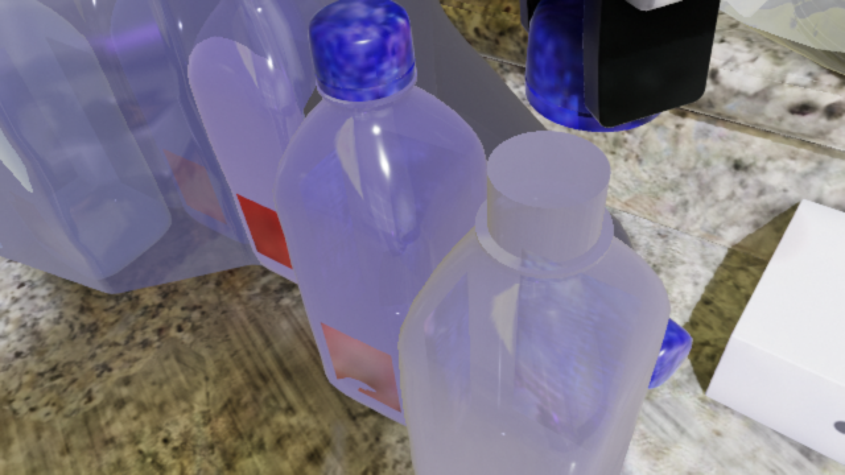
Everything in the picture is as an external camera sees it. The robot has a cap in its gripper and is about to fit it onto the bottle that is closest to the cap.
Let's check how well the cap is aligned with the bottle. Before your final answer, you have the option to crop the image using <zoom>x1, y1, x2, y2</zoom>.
<zoom>390, 0, 760, 370</zoom>
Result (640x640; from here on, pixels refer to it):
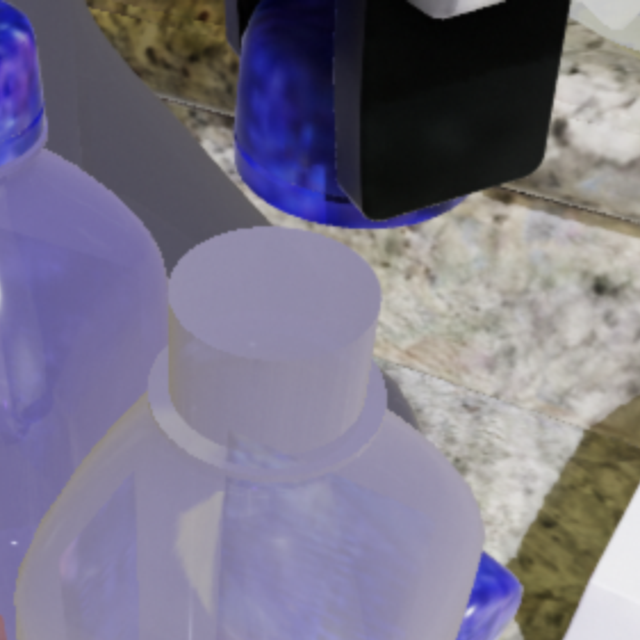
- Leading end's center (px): (354, 156)
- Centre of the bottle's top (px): (273, 288)
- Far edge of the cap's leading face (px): (359, 94)
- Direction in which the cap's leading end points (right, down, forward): [0.06, 0.70, 0.71]
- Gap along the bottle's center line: 8.2 mm
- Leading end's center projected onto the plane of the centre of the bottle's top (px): (347, 210)
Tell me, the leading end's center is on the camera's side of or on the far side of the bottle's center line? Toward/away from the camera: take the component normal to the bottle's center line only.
Far side
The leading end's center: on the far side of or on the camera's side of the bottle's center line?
Far side
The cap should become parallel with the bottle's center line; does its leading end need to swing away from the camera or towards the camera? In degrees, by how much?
1° towards
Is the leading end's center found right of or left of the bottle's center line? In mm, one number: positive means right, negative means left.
8.1
